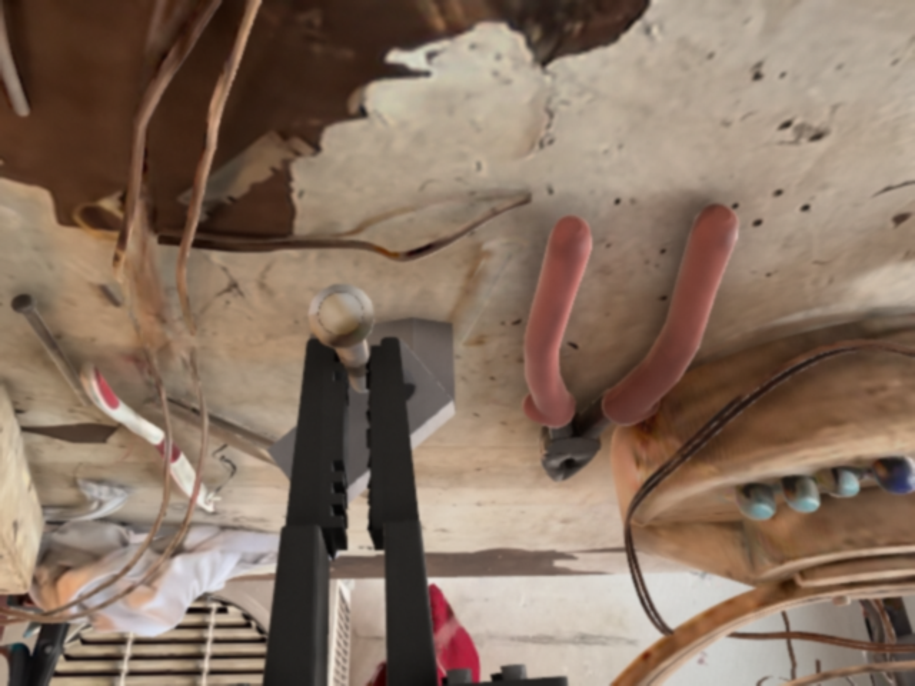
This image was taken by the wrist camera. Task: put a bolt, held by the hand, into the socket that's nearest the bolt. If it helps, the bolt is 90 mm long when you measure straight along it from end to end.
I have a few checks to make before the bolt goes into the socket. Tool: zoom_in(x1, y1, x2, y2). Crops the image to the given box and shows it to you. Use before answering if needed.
zoom_in(270, 320, 450, 500)
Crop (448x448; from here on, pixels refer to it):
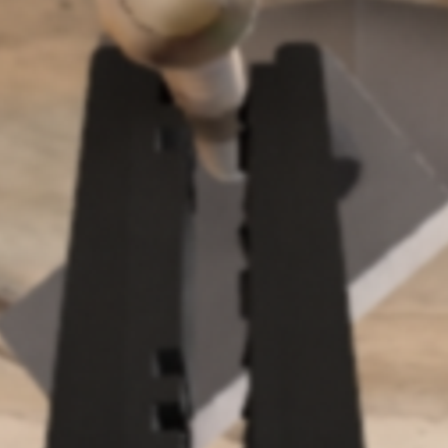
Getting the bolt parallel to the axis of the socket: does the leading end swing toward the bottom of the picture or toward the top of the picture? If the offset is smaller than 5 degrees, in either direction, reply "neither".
neither
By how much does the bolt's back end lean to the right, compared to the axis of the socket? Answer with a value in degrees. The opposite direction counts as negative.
+6.4
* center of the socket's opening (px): (313,161)
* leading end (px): (230,156)
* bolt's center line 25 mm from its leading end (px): (221,127)
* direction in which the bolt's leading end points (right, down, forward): [-0.10, 0.16, 0.98]
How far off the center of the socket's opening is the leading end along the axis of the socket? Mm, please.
Unclear when looking along the axis: probably 2 to 22 mm. A look from the side would settle it.
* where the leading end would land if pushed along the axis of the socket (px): (240,165)
